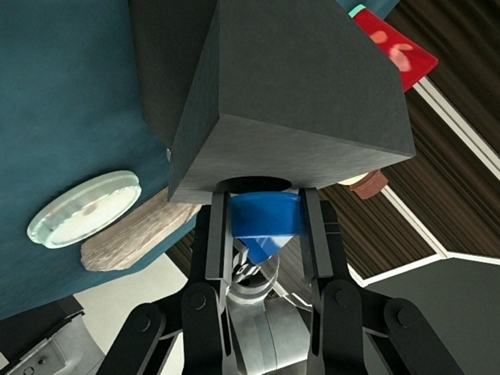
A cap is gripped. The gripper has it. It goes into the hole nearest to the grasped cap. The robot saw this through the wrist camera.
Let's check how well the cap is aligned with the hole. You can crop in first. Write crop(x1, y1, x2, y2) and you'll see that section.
crop(180, 120, 340, 280)
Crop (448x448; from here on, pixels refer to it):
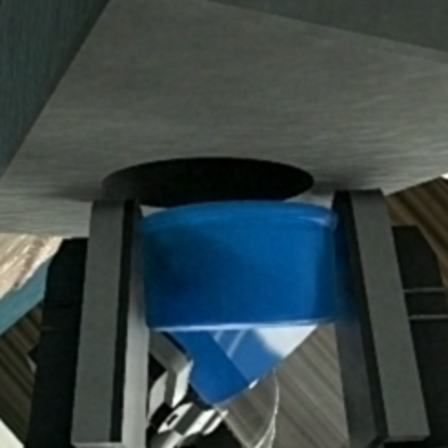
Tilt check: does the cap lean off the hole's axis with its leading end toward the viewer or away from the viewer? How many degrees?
0°
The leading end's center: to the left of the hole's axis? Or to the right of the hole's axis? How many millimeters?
right, 4.7 mm
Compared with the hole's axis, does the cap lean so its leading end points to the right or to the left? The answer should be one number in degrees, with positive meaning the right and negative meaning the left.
0
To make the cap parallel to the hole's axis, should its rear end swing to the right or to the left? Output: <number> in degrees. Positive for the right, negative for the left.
0
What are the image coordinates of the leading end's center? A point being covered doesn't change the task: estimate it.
(237, 218)
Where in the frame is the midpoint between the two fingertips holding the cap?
(238, 253)
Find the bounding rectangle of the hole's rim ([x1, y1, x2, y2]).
[100, 156, 313, 209]
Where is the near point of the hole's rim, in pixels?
(204, 156)
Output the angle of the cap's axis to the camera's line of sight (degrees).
78°
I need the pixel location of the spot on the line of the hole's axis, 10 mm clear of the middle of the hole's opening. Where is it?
(208, 248)
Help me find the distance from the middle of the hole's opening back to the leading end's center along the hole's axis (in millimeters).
4.8 mm
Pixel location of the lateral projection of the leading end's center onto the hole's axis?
(208, 216)
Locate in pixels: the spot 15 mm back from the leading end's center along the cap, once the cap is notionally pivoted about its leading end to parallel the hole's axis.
(240, 310)
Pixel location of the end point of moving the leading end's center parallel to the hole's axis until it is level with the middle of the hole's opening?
(236, 189)
